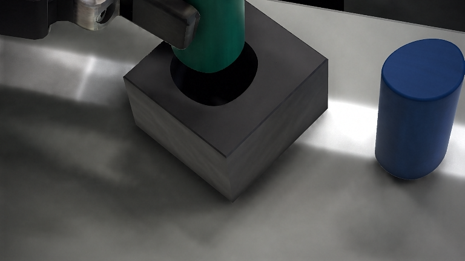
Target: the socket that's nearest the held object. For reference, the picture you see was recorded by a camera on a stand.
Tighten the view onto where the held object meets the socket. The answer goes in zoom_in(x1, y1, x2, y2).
zoom_in(130, 0, 330, 200)
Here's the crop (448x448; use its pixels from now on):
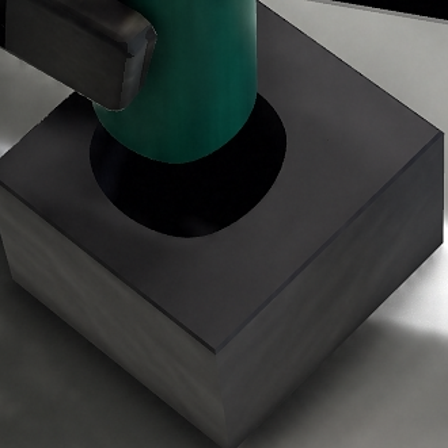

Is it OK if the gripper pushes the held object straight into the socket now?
Not yet. Tilt the held object's upper end 3° left and 3° towards the camera, pivoting on its leading end. Shift the held object 7.2 mm towards the camera. Then slide it straight in.
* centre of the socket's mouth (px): (188, 152)
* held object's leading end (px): (174, 98)
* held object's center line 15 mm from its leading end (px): (171, 42)
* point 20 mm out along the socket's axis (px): (178, 85)
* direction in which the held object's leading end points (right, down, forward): [0.02, 0.55, 0.83]
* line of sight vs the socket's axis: 33°

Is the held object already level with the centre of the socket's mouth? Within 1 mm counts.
no
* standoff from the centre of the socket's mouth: 6.0 mm
